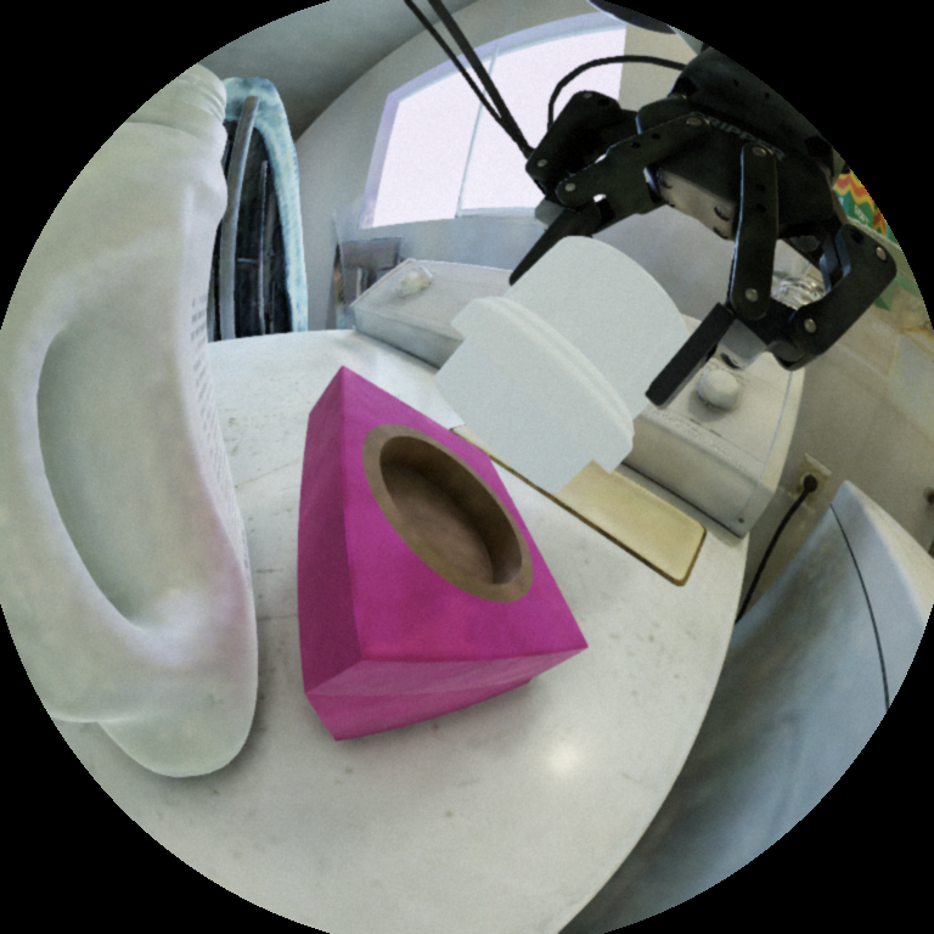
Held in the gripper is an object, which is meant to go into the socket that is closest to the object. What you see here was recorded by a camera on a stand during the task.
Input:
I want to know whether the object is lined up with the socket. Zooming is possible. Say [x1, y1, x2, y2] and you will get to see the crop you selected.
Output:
[220, 270, 660, 710]
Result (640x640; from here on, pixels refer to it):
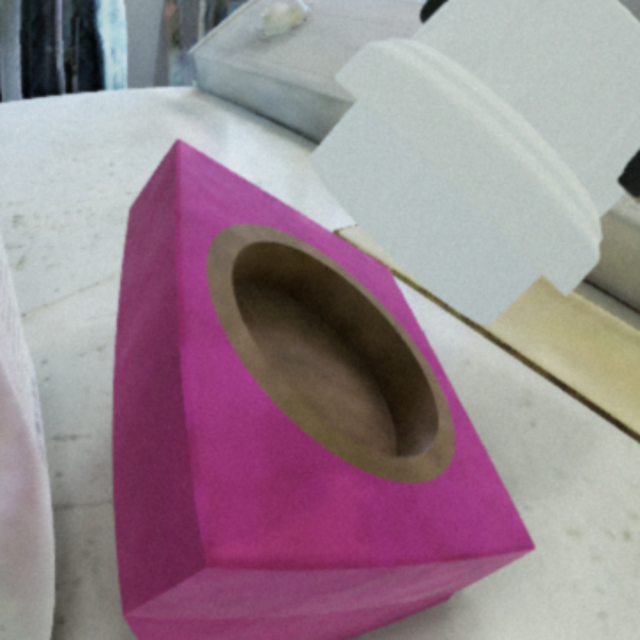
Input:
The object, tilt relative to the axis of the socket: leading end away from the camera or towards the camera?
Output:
towards
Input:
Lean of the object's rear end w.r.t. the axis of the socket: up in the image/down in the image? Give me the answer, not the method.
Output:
up
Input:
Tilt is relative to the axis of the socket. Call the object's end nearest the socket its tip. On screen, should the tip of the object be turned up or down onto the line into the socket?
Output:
up
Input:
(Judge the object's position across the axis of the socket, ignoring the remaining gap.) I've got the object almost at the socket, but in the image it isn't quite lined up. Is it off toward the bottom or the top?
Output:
top
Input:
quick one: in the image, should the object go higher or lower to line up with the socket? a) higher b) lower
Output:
b
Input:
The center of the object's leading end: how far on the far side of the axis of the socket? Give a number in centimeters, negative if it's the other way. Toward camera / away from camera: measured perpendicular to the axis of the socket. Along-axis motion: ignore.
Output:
+1.51
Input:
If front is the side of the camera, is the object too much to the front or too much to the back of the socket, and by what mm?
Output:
Too much to the back, 15.1 mm.
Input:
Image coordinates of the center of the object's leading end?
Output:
(404,235)
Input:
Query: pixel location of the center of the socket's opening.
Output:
(345,339)
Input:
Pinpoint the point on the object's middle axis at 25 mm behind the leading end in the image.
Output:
(477,158)
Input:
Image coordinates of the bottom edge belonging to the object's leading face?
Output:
(490,319)
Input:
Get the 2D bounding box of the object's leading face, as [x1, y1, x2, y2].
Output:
[309, 154, 490, 325]
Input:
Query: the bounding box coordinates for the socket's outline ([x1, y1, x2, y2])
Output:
[232, 241, 438, 456]
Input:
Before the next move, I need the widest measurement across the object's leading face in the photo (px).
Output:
245 px
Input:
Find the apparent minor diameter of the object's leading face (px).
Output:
41 px
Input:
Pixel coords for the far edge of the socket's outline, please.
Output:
(375,306)
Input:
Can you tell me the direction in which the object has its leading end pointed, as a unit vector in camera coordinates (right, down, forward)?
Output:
[-0.66, 0.69, 0.30]
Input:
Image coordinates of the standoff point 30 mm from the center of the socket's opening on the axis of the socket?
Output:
(443,246)
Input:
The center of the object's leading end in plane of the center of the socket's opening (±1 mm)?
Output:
no
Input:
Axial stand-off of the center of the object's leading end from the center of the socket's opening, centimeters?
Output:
2.29 cm
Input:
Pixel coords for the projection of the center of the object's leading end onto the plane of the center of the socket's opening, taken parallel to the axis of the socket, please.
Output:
(340,298)
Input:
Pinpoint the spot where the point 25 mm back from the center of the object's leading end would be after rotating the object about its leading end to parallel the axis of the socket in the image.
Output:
(480,161)
